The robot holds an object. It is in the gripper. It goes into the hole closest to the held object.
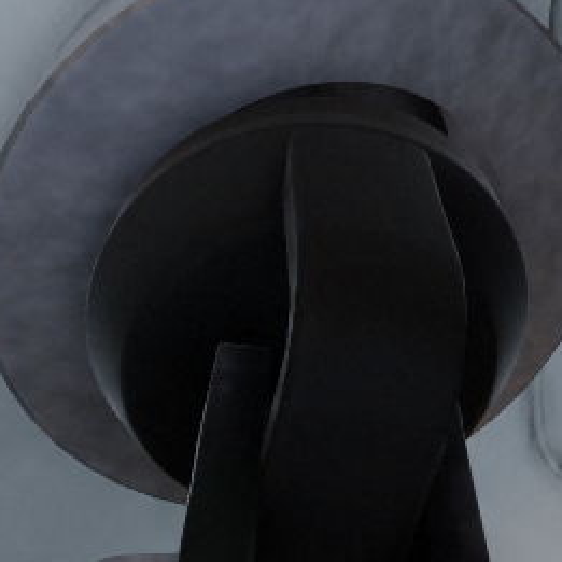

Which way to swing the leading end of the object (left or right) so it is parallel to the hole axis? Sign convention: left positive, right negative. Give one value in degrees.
9.1
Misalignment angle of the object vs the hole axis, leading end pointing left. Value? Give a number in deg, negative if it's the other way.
-9.1
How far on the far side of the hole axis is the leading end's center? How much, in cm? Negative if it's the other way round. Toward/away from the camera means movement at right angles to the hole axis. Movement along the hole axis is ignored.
-0.21
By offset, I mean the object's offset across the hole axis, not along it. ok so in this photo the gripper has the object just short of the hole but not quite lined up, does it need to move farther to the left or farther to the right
farther to the right
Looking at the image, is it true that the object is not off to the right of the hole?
Yes
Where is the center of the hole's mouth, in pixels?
[328, 260]
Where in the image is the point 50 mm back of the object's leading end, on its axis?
[321, 535]
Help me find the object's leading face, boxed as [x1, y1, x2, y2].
[105, 96, 508, 440]
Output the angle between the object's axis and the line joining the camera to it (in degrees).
35.8°
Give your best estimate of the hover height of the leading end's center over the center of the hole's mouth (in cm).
0.72 cm
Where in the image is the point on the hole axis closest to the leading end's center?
[335, 282]
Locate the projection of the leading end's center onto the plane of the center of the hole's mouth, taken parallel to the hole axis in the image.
[305, 260]
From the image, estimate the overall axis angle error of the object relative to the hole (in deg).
9.3°
